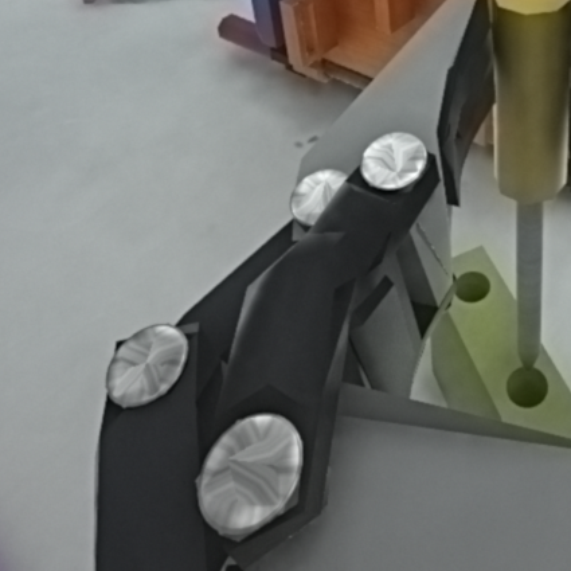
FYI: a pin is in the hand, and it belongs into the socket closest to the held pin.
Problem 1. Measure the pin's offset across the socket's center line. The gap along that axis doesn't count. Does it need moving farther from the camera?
No.
